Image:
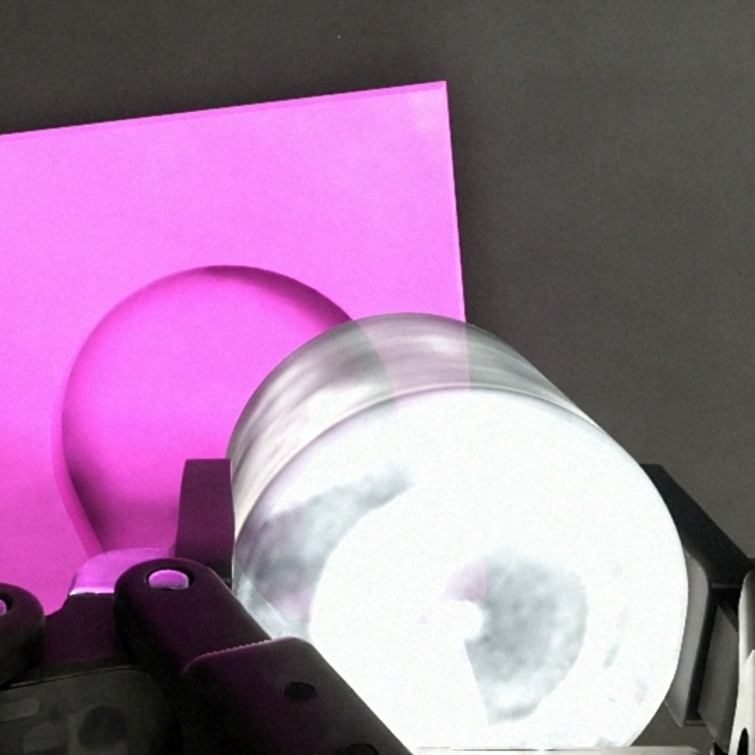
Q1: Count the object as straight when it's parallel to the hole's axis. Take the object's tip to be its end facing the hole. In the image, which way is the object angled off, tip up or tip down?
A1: Tip up
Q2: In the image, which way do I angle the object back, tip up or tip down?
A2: Tip down
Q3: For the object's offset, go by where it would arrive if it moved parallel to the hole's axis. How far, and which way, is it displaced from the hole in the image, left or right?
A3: 28.9 mm right
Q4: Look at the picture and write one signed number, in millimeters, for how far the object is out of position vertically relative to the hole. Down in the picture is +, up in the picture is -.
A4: +4.9 mm
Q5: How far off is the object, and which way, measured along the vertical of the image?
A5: 4.9 mm toward the bottom
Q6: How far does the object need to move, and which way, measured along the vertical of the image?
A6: 4.9 mm toward the top
